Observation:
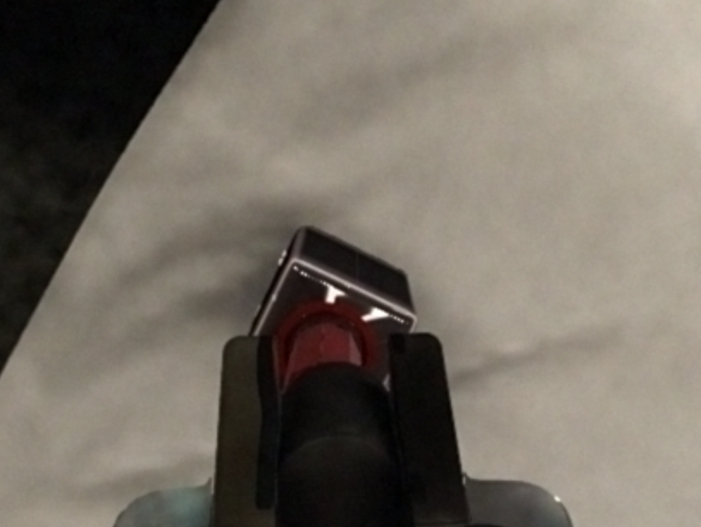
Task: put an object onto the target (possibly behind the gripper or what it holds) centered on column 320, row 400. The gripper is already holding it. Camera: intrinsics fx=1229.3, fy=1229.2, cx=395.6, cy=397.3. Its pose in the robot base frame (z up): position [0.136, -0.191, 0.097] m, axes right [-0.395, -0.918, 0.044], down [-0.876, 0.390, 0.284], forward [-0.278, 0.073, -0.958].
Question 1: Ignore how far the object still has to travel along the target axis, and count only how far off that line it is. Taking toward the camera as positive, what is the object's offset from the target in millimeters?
2.1 mm
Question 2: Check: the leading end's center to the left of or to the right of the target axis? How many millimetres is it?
right, 2.5 mm
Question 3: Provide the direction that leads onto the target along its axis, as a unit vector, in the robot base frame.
[0.00, 0.00, -1.00]
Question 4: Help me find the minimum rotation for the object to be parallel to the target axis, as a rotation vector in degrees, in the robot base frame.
[-1, 0, 0]
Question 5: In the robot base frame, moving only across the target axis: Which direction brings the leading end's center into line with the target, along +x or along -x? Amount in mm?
-x, 0.8 mm
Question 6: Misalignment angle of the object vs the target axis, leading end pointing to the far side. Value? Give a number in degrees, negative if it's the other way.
1
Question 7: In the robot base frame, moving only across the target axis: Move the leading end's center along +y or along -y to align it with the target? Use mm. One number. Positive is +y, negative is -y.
3.2
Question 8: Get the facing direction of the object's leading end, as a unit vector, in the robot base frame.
[-0.01, 0.01, -1.00]
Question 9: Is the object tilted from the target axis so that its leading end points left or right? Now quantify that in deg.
0°
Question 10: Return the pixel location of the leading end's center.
x=337, y=416
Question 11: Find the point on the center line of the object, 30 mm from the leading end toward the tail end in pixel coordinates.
x=338, y=485
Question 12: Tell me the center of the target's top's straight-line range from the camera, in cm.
19.6 cm
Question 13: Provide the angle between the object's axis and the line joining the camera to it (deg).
17°
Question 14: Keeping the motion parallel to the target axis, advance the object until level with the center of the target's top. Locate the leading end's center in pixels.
x=337, y=388
